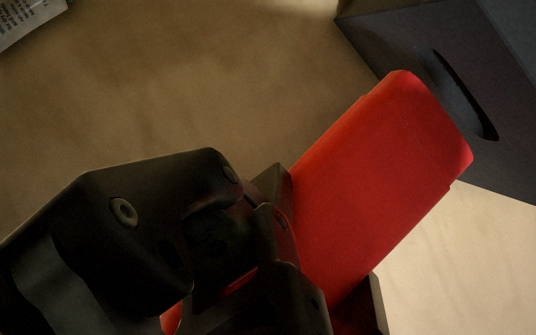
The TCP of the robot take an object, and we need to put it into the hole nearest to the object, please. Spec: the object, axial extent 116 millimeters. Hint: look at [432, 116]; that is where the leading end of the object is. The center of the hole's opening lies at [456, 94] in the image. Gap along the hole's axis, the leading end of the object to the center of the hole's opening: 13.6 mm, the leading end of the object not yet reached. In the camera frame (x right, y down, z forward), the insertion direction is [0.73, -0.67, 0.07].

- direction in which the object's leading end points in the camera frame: [0.70, -0.67, 0.24]
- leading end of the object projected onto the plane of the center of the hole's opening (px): [461, 89]
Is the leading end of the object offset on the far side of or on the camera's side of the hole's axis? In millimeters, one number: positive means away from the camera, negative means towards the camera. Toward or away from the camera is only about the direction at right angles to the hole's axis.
-6
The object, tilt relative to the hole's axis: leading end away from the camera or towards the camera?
away
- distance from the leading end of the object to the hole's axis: 6 mm
